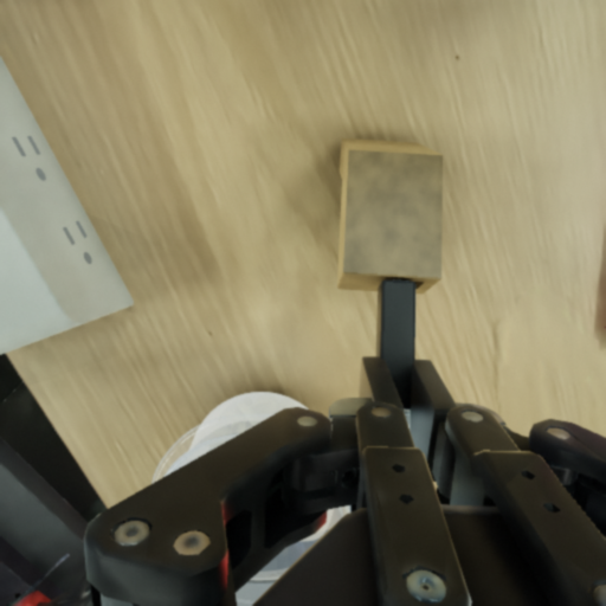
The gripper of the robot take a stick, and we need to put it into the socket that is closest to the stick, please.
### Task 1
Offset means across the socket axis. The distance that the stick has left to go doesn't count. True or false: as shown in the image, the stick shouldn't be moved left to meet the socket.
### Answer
True
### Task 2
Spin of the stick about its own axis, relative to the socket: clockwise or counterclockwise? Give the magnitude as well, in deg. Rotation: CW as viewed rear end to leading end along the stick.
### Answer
Counterclockwise, 1°
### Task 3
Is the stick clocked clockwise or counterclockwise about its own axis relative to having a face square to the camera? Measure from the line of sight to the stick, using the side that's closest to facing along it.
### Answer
Clockwise
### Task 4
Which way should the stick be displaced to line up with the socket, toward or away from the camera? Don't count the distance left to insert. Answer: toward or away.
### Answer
away
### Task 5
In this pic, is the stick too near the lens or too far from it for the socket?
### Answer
Too near
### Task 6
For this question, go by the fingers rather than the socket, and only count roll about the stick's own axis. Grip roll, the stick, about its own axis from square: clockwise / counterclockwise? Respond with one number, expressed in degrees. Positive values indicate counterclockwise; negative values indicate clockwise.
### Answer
+1
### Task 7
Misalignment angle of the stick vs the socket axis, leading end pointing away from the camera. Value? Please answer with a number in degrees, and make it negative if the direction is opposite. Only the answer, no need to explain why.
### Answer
0
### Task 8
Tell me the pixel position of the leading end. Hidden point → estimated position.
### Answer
[396, 283]
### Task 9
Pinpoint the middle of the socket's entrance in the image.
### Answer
[401, 284]
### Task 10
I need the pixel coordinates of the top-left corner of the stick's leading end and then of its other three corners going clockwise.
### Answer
[382, 278], [416, 280], [409, 287], [377, 285]
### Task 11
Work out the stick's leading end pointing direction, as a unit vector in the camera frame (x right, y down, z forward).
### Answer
[0.05, -0.98, 0.18]
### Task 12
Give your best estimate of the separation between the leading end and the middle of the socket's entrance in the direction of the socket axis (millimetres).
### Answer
1.1 mm
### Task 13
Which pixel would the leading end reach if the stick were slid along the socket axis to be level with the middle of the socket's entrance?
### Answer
[396, 279]
